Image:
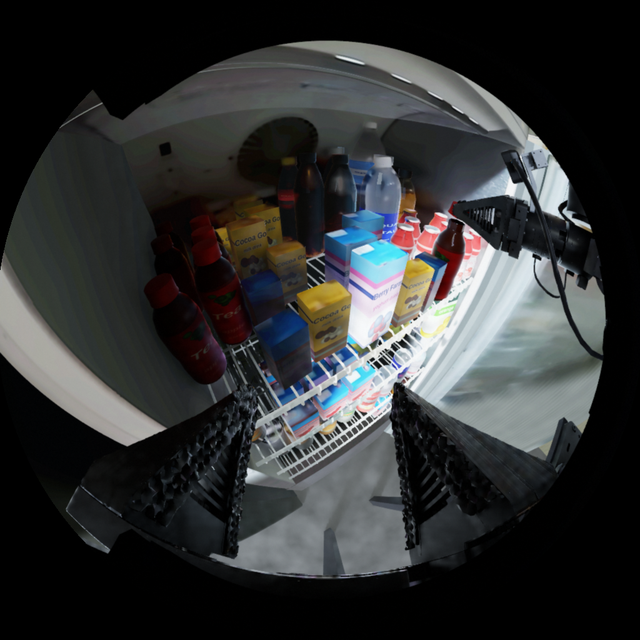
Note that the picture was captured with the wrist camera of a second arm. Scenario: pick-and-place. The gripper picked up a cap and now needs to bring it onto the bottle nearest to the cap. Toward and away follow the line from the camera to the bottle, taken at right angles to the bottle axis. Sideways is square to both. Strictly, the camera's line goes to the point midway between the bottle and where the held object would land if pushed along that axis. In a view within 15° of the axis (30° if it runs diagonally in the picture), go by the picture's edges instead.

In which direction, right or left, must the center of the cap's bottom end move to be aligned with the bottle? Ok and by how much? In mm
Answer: 2 mm right
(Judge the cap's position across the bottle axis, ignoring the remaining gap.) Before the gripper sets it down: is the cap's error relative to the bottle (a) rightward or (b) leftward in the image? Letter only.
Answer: b
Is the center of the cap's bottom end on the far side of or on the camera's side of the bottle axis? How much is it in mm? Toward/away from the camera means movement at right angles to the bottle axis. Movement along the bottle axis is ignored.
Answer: Can't tell exactly from this view: probably between 3 mm to the camera's side and 21 mm to the far side. A closer look or another angle would help.
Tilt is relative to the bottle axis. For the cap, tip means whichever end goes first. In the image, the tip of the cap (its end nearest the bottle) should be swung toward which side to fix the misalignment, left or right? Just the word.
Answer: right
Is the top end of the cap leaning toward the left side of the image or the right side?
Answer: Right side
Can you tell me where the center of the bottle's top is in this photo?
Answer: [457, 221]
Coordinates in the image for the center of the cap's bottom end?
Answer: [457, 215]
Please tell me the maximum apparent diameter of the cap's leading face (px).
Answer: 22
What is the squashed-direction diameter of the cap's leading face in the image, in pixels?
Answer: 5
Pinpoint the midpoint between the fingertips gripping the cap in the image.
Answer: [456, 208]
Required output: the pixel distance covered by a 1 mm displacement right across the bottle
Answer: 0.7
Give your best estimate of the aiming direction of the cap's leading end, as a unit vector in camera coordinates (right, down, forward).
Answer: [-0.11, 0.59, 0.80]
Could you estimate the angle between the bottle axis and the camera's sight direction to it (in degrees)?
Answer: 75
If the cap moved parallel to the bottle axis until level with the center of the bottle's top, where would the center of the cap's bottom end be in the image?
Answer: [455, 220]
